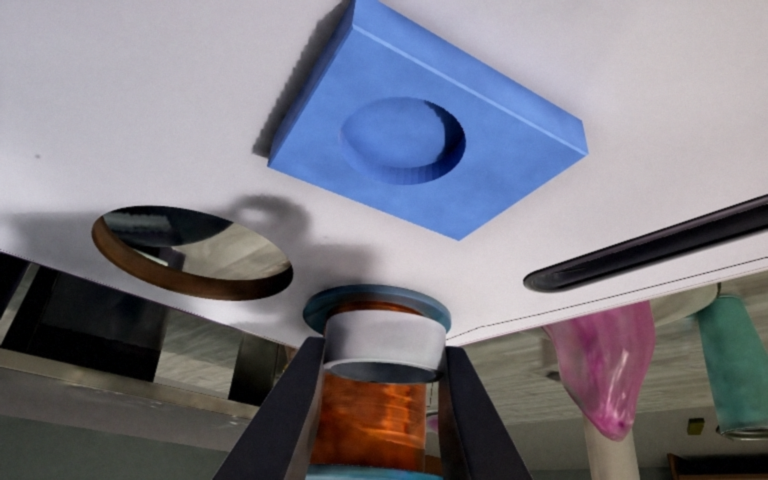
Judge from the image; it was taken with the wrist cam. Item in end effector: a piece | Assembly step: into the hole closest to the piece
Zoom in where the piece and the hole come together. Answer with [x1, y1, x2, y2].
[200, 50, 600, 450]
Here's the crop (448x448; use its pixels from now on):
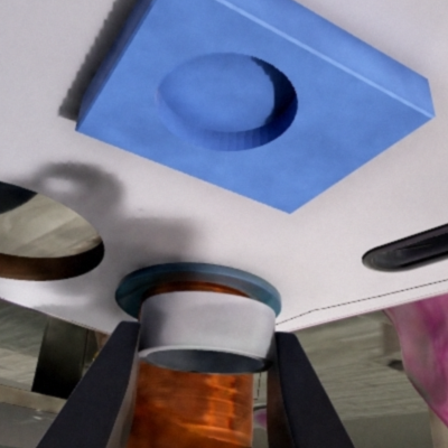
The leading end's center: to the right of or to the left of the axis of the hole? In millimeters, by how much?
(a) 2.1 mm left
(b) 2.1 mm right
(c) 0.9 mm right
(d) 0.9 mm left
d
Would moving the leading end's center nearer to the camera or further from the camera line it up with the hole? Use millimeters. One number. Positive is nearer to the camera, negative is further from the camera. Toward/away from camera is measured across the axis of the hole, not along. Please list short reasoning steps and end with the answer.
Leading end at (208, 311), hole at (225, 107)
Gap along the axis ≈ 41.6 mm
Pushed straight in, it lands at (219, 149)
Its miss has a component of 42.6 px further from the camera
Scale that way ≈ 2.81 px/mm
Offset = 42.6 / 2.81 = 15.2 mm
Final answer: +15.2
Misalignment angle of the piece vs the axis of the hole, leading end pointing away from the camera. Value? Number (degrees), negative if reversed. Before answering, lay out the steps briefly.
If it were straight, the piece would be seen about 69° from end-on
It's seen about 74° from end-on
Its rear end leans 74 - 69 = 5° further from the camera, so its leading end points nearer to the camera
Final answer: -5
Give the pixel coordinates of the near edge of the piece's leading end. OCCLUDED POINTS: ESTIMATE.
(209, 291)
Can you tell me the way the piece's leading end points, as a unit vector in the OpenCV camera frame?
[0.07, -0.90, 0.44]
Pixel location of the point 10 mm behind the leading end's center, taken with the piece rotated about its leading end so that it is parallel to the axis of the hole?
(205, 360)
